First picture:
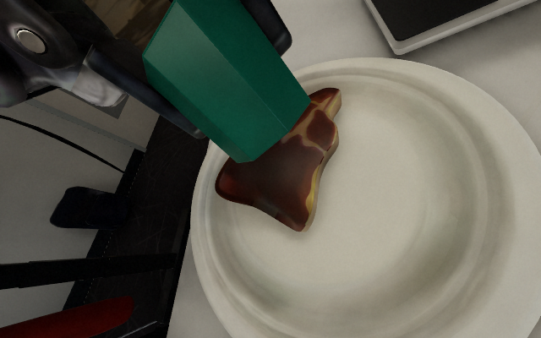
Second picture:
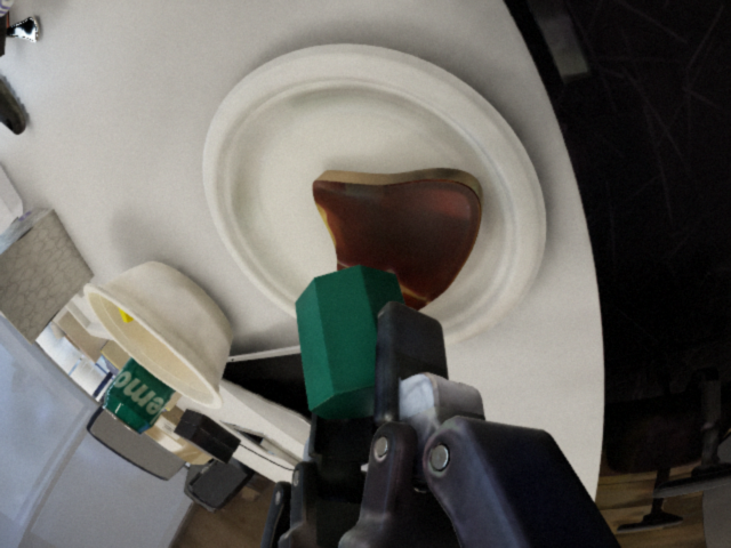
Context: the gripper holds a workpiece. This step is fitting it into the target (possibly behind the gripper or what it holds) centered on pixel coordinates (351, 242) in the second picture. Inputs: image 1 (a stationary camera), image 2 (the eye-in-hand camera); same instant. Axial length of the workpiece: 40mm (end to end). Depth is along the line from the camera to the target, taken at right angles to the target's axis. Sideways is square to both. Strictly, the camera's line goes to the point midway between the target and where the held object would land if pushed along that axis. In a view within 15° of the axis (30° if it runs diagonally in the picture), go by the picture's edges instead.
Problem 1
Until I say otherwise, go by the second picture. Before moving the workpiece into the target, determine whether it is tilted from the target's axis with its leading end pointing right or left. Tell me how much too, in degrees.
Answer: Left, 32.2 deg
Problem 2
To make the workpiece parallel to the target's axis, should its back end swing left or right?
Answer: Left
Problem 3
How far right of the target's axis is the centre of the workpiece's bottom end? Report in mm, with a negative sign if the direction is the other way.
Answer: 9.8
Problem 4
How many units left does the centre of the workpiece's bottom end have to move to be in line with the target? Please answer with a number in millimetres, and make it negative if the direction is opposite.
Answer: 9.8
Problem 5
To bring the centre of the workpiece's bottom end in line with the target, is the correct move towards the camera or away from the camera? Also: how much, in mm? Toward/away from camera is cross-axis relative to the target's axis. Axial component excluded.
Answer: Towards, 3.2 mm
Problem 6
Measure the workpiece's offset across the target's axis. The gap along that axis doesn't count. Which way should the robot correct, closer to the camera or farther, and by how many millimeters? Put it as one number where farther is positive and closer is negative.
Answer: -3.2 mm
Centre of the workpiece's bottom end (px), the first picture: x=271, y=129
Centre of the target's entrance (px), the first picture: x=295, y=170
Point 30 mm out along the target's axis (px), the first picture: x=269, y=139
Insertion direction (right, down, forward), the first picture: [0.44, 0.37, 0.82]
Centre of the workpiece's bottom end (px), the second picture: x=349, y=298
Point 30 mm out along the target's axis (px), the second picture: x=320, y=294
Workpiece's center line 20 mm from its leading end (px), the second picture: x=359, y=347
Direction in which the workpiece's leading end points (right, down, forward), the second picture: [-0.21, -0.79, 0.58]
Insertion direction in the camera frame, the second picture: [0.33, -0.66, 0.68]
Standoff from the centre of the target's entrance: 23.2 mm
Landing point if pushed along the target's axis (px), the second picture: x=369, y=259
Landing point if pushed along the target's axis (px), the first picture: x=290, y=153
